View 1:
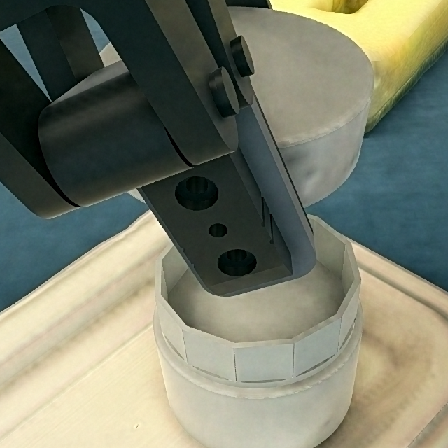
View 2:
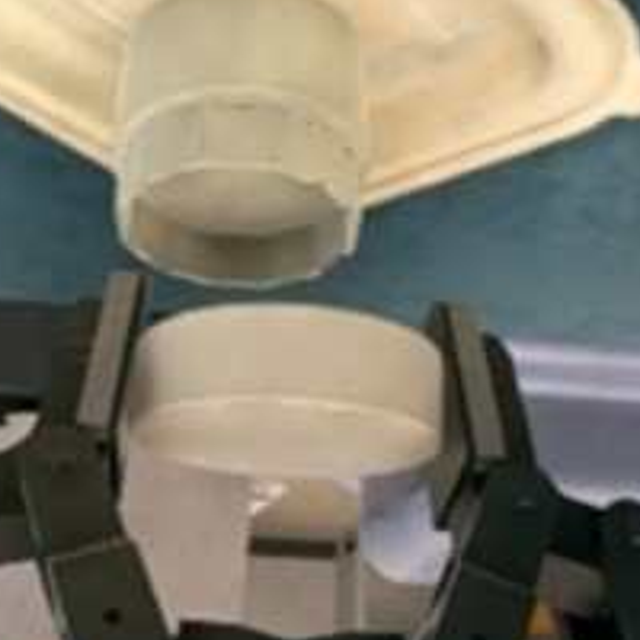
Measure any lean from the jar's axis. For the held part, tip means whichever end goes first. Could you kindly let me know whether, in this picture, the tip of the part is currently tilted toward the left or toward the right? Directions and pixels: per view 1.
The tip is tilted toward the left.
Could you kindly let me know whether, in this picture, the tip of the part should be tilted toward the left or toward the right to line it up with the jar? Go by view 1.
The tip should be tilted toward the right.
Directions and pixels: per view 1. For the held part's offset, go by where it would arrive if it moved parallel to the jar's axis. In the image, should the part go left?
No
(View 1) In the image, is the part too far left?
Yes
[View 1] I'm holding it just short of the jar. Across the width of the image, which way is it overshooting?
To the left.
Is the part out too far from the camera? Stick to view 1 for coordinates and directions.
Yes
